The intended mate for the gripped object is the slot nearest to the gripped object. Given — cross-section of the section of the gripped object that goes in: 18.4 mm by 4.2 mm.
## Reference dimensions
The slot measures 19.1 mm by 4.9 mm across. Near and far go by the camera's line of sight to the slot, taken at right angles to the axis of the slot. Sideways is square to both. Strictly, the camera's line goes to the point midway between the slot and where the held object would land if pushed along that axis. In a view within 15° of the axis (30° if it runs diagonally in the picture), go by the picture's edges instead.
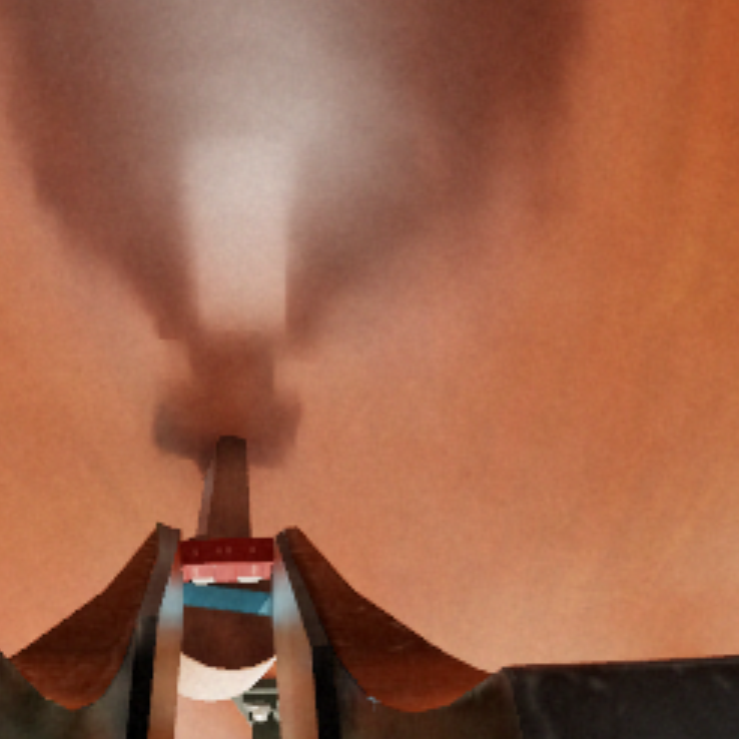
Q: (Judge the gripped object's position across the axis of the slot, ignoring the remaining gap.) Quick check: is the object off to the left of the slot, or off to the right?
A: It's off to the left.
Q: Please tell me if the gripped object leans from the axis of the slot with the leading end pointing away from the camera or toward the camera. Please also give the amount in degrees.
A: 13 degrees away
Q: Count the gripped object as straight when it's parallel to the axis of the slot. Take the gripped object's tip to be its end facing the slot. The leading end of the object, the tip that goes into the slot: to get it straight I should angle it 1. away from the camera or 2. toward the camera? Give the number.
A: 2
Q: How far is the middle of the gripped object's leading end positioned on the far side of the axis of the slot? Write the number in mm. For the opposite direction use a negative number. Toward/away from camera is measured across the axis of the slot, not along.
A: 3.0
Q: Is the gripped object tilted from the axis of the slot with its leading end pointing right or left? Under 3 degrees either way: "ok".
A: right
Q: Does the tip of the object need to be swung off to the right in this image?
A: No.
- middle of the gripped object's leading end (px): [226, 581]
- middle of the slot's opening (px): [226, 598]
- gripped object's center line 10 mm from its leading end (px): [225, 566]
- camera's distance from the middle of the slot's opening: 16.8 cm
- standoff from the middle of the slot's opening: 1.6 mm
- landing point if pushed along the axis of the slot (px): [224, 584]
